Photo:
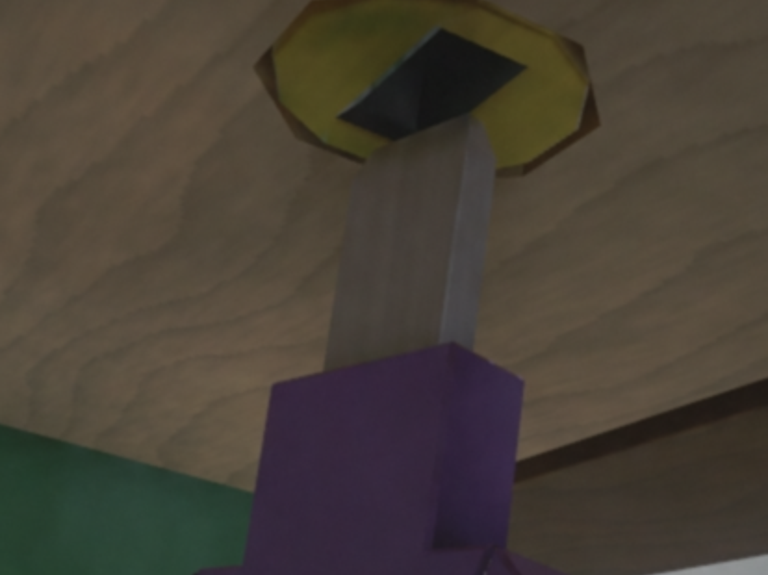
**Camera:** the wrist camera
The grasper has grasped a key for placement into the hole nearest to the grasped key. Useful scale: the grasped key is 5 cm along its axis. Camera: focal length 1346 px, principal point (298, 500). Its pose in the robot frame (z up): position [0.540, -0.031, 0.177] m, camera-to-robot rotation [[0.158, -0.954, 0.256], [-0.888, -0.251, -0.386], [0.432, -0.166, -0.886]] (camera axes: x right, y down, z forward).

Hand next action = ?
Roll the key 16° counterclockwise, as seen from its back end. Then guide it straight in.

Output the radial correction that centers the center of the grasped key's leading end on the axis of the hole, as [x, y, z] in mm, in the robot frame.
[0.0, 0.5, 0.0]

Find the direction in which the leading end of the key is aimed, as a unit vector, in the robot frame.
[1.00, 0.01, 0.00]

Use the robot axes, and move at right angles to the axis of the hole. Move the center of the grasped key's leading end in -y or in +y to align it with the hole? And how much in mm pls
0.5 mm +y

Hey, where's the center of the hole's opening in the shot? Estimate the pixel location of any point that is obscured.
(426, 93)

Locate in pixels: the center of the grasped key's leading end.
(427, 134)

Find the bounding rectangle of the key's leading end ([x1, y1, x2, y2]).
[361, 102, 496, 162]

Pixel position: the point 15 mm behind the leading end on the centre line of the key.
(393, 376)

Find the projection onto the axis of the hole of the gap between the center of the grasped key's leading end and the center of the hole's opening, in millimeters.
2.5

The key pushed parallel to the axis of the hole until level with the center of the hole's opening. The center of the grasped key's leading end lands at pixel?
(433, 96)

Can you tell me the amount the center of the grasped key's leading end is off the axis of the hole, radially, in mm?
0.5
